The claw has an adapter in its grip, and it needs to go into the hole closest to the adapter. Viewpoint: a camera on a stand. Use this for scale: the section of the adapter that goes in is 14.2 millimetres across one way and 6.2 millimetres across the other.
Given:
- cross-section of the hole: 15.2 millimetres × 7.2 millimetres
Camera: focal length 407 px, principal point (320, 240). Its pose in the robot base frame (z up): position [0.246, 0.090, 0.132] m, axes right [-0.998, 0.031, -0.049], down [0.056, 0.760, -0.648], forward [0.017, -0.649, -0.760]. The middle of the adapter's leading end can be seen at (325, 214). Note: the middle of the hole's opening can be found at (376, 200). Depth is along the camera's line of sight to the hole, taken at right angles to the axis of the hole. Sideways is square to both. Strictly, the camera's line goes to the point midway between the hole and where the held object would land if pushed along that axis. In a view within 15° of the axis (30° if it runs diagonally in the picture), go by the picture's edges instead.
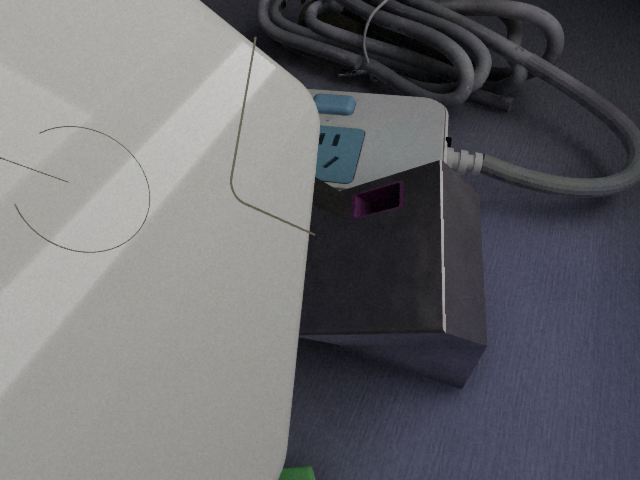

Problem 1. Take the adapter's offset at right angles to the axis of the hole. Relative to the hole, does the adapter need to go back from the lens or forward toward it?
Back from the lens, 6.4 mm.
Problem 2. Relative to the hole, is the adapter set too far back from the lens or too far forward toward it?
Too far forward toward the lens, 6.4 mm.
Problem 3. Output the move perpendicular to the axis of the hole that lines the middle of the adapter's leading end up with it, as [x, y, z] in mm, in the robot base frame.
[-1.8, -10.5, 4.3]
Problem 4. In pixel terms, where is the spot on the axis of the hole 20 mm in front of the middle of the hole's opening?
(330, 171)
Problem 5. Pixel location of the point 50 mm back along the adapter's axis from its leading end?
(115, 105)
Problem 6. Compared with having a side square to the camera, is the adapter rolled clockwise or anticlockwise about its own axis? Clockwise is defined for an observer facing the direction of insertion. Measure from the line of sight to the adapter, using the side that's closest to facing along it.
Anticlockwise
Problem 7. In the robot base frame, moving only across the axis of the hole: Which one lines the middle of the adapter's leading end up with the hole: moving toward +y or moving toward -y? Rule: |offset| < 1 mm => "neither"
-y
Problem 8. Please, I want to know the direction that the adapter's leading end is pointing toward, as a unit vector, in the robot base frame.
[-0.63, -0.21, -0.75]
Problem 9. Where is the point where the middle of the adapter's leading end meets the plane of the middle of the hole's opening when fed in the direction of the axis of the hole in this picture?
(373, 239)
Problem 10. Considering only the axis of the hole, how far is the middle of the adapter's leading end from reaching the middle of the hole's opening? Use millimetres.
20.1 mm
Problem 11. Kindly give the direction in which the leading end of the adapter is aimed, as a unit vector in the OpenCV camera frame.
[0.66, 0.29, 0.70]
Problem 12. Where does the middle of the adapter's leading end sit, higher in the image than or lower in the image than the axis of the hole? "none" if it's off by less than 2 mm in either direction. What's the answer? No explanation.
Lower
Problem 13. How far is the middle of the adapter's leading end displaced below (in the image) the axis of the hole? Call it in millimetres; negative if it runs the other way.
9.6
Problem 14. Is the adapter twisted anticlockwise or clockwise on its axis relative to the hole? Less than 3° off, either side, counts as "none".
none
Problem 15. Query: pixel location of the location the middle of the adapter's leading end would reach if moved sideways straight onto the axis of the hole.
(330, 171)
